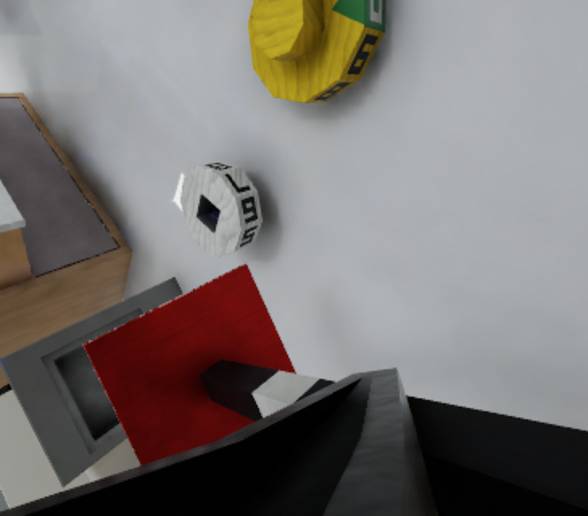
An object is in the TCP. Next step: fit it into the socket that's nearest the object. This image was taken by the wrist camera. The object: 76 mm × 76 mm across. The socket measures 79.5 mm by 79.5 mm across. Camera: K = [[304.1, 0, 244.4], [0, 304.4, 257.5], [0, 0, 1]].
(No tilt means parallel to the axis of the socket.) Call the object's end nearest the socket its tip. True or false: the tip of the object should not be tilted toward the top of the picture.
True

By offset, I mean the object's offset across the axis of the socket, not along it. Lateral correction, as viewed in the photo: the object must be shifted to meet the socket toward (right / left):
Right

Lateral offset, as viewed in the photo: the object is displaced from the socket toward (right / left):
Left

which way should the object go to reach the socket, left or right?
right

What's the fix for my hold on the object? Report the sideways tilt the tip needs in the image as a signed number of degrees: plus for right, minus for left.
-4°

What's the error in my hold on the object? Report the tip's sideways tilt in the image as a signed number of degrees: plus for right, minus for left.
4°
